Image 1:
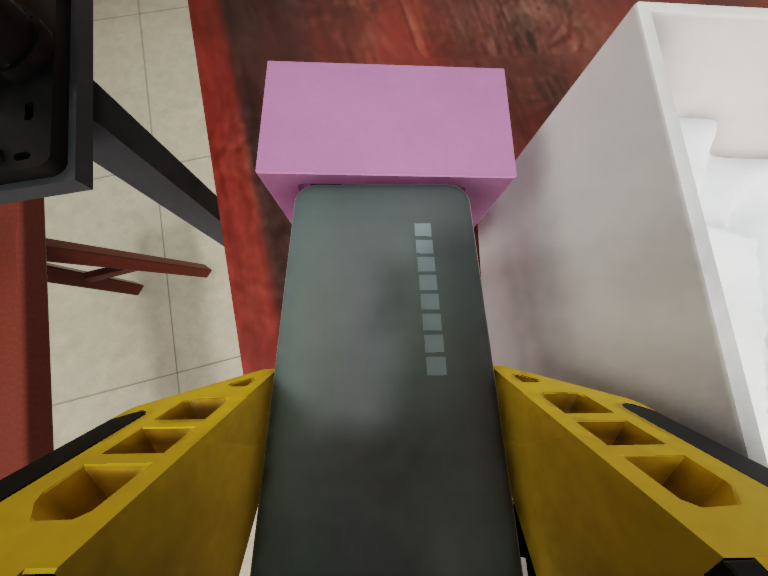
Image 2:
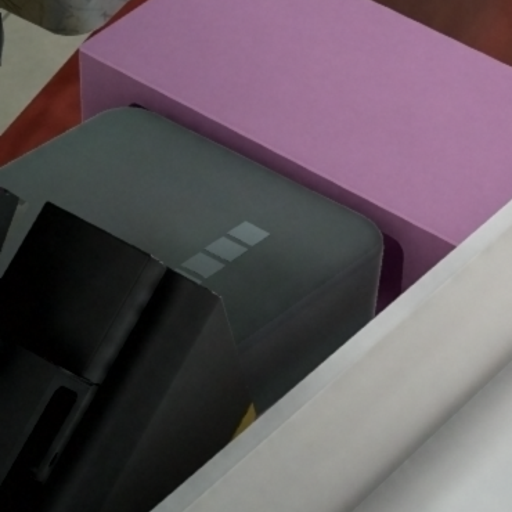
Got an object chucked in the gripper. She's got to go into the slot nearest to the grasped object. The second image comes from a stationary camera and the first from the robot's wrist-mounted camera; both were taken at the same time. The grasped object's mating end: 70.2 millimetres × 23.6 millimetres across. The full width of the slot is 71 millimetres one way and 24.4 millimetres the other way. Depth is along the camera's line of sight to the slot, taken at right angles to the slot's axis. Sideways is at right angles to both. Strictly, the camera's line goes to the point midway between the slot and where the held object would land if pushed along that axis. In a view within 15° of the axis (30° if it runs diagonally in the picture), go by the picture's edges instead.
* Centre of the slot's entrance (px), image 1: (381, 200)
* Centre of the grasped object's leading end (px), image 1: (382, 199)
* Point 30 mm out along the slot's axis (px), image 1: (382, 263)
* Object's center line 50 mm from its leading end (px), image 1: (383, 309)
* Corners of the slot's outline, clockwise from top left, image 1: (295, 183), (468, 186), (451, 214), (309, 212)
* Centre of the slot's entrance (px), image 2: (260, 214)
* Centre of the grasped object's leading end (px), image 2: (256, 206)
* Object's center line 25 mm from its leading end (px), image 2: (175, 258)
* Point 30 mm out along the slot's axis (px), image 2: (163, 291)
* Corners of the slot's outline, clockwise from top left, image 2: (127, 97), (404, 243), (398, 334), (129, 187)
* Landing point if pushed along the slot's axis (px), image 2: (261, 202)
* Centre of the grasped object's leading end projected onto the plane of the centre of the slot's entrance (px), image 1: (382, 196)
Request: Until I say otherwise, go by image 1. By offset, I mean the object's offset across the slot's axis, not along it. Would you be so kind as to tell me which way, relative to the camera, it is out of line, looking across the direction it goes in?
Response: Toward the camera
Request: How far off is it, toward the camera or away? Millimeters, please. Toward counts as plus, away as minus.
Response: +3.2 mm
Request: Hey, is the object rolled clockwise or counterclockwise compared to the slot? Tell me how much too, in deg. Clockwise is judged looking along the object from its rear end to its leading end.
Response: Counterclockwise, 1°
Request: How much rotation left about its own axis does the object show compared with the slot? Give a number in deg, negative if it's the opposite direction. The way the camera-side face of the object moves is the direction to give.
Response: 1
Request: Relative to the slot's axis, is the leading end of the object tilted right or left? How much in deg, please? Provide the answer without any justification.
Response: Left, 1°
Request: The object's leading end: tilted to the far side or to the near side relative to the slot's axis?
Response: Far side
